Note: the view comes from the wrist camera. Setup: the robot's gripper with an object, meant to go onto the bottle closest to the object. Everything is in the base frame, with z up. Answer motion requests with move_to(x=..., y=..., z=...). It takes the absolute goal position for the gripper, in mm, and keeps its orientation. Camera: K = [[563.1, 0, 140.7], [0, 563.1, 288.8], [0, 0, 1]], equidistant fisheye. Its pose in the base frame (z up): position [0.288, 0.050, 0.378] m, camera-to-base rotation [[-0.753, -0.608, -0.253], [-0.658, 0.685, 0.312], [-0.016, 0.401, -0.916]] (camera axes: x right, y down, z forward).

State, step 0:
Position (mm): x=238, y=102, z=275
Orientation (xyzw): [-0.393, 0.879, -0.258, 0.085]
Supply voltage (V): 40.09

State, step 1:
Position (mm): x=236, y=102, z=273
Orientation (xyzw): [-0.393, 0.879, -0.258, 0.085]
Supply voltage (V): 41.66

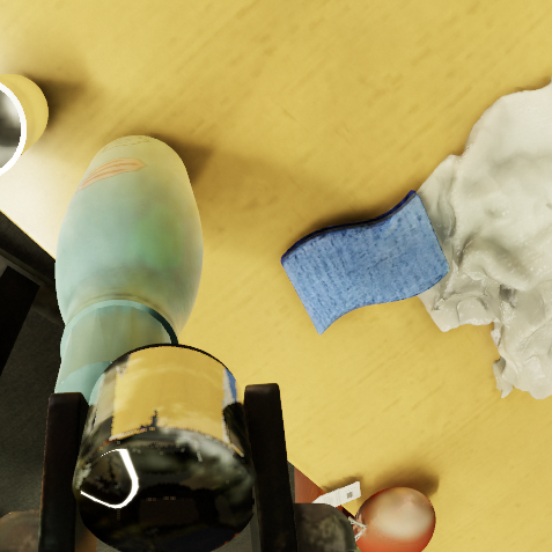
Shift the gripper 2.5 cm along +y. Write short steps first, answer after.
Now at x=236, y=102, z=273
Move by x=0, y=25, z=0
x: 236 + 0 = 236
y: 102 + 25 = 127
z: 273 + 0 = 273
Final answer: move_to(x=236, y=127, z=273)

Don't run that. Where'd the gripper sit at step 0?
x=238, y=102, z=275
